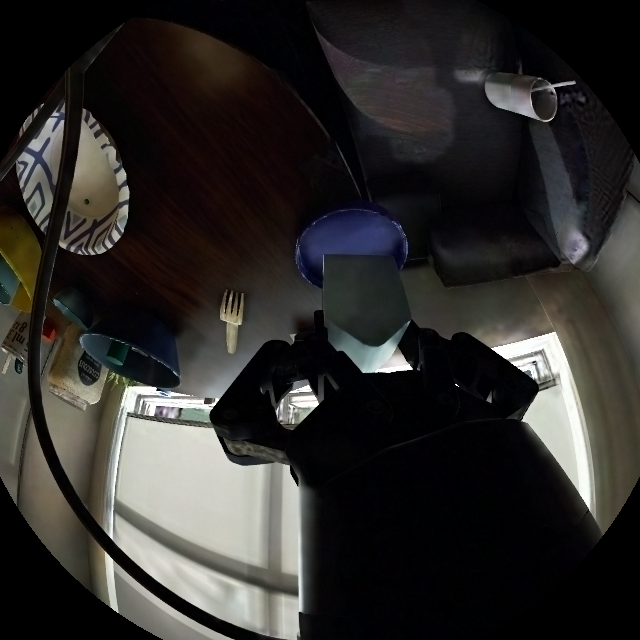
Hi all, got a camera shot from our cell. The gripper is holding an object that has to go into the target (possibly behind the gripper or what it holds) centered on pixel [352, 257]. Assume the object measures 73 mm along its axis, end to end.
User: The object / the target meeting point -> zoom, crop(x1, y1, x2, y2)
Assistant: crop(240, 110, 520, 390)
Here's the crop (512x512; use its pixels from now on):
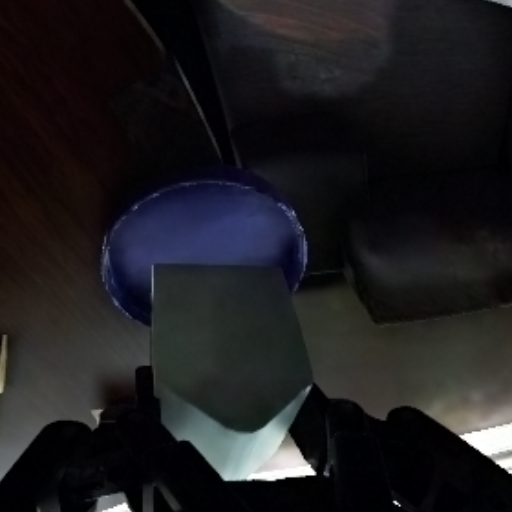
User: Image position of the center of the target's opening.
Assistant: [205, 269]
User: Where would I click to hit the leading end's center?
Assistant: [210, 309]
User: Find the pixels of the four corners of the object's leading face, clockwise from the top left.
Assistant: [151, 262], [281, 265], [257, 347], [149, 347]
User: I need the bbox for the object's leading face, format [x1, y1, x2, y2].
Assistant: [149, 262, 281, 347]
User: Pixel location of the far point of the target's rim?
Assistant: [214, 334]
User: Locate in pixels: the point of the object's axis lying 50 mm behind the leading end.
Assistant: [225, 411]
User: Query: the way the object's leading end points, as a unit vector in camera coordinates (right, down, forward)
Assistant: [-0.02, -0.82, 0.57]
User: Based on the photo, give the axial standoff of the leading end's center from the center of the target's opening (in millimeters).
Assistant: 22 mm
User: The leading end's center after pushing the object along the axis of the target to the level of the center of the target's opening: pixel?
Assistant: [206, 275]
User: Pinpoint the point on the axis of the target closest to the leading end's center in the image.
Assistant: [210, 302]
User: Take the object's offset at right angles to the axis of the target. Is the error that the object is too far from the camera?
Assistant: Yes
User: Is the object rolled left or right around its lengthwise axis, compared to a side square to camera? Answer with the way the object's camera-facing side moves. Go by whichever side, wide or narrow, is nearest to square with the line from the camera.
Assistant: right
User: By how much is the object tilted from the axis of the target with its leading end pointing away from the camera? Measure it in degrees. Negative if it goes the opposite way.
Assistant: -0.5
